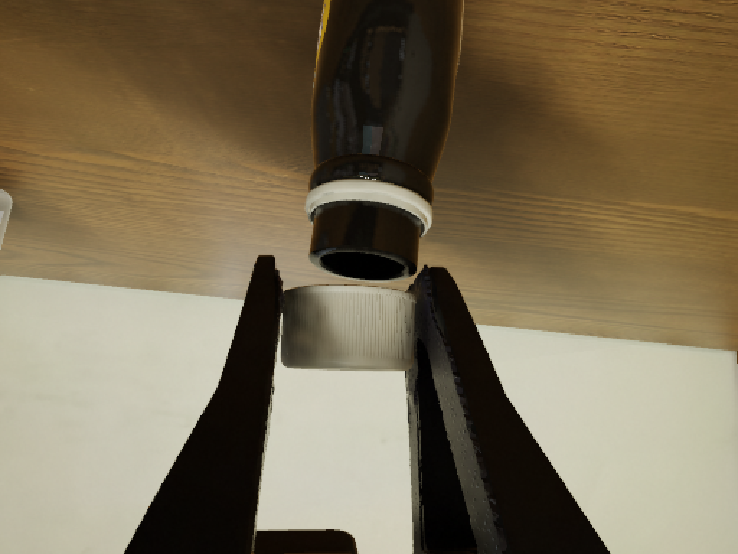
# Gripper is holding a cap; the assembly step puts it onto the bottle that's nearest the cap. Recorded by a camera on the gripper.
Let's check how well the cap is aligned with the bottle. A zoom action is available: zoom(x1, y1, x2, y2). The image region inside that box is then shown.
zoom(230, 190, 450, 410)
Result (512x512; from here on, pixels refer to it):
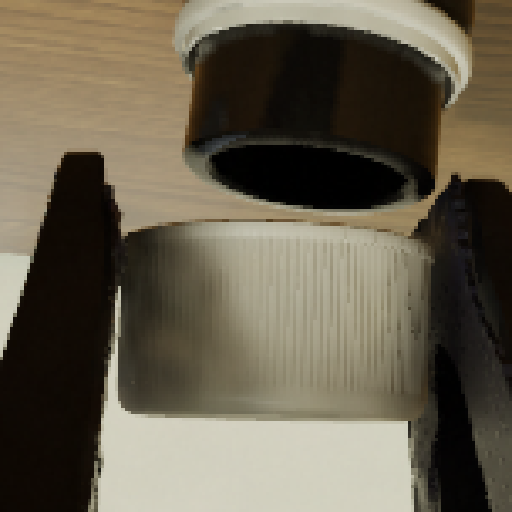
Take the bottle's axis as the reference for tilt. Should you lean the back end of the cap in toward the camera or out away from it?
toward
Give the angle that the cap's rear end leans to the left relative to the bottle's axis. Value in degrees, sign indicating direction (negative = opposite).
-4.9
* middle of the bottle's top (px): [308, 179]
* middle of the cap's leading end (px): [277, 246]
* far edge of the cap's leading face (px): [274, 268]
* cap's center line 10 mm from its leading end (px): [273, 351]
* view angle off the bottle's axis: 72.4°
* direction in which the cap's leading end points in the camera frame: [0.02, -0.98, 0.19]
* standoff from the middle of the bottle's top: 6.4 mm
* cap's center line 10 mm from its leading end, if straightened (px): [264, 350]
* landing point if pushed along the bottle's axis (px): [284, 182]
